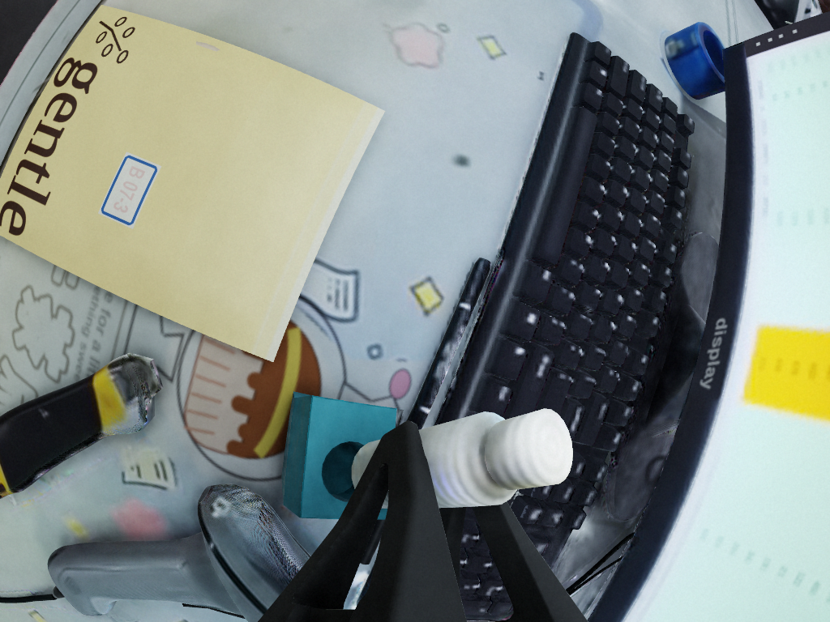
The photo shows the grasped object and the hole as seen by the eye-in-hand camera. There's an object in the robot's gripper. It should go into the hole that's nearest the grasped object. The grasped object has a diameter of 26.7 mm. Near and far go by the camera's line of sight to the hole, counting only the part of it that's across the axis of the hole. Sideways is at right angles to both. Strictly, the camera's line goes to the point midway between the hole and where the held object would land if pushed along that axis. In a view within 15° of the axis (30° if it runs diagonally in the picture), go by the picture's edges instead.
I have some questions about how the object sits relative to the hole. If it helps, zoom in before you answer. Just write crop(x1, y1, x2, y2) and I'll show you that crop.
crop(240, 252, 610, 622)
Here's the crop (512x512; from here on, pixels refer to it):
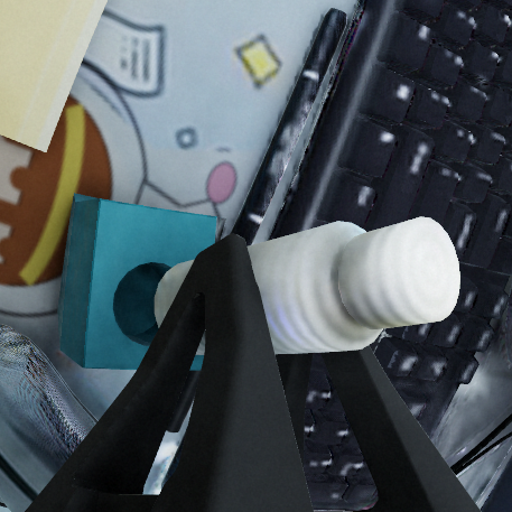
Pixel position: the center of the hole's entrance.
(153, 304)
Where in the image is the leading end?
(192, 308)
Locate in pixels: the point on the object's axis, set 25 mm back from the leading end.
(247, 301)
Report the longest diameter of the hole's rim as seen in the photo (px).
84
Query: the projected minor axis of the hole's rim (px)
78
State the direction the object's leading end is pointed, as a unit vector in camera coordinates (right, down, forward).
[-0.60, 0.38, 0.70]
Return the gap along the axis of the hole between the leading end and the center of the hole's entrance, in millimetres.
25.7
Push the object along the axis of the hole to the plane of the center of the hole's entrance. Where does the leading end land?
(155, 298)
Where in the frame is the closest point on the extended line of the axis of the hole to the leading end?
(190, 314)
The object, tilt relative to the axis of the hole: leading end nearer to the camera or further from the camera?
nearer
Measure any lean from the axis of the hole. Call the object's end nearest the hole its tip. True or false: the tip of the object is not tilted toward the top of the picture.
True
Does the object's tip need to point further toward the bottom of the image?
No
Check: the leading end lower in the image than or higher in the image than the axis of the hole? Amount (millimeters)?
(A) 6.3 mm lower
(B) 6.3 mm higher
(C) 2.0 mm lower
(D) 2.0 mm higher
D
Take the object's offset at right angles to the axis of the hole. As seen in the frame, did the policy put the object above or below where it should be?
Above
